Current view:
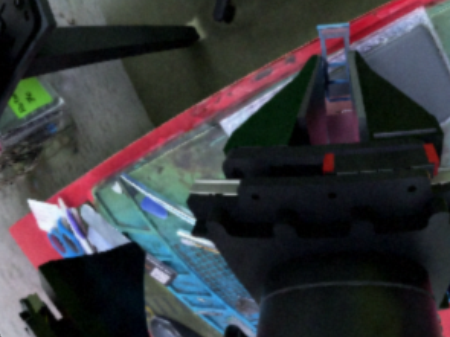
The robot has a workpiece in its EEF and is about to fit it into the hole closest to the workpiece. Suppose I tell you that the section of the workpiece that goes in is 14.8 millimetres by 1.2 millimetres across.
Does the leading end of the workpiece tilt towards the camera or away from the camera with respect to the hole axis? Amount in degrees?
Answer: away, 9 deg
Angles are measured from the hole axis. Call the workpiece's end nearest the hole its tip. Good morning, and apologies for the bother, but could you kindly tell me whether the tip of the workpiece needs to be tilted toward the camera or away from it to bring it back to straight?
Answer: Toward
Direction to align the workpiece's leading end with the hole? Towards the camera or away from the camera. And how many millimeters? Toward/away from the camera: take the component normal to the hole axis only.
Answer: Unclear from this view: probably between 13.0 mm towards and 0.0 mm. I'd look again from closer, or from another side.
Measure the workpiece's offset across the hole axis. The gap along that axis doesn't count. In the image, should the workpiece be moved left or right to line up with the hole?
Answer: Right
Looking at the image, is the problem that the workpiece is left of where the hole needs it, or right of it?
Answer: It's left of it.
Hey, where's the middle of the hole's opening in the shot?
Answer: (351, 110)
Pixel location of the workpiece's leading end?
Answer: (340, 101)
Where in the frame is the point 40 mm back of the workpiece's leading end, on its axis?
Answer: (333, 28)
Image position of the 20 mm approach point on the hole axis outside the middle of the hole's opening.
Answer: (348, 74)
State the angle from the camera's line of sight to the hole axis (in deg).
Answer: 74 deg
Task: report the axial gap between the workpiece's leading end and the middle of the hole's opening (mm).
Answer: 5.0 mm
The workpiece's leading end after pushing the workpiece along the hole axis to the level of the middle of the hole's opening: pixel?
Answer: (340, 109)
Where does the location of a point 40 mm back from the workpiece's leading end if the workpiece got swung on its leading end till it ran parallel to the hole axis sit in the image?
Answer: (333, 27)
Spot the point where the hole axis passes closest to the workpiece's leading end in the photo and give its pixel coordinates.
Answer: (351, 101)
